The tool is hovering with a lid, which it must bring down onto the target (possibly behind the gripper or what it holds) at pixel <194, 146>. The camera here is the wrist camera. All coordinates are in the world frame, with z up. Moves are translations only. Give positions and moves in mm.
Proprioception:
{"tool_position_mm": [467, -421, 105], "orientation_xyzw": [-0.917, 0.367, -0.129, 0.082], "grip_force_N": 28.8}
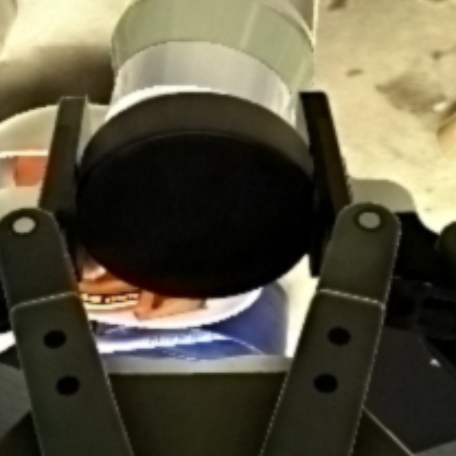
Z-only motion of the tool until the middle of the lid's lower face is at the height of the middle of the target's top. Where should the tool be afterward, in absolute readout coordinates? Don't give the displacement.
[467, -421, 95]
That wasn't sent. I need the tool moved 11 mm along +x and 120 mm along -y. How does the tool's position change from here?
[11, -120, 0]
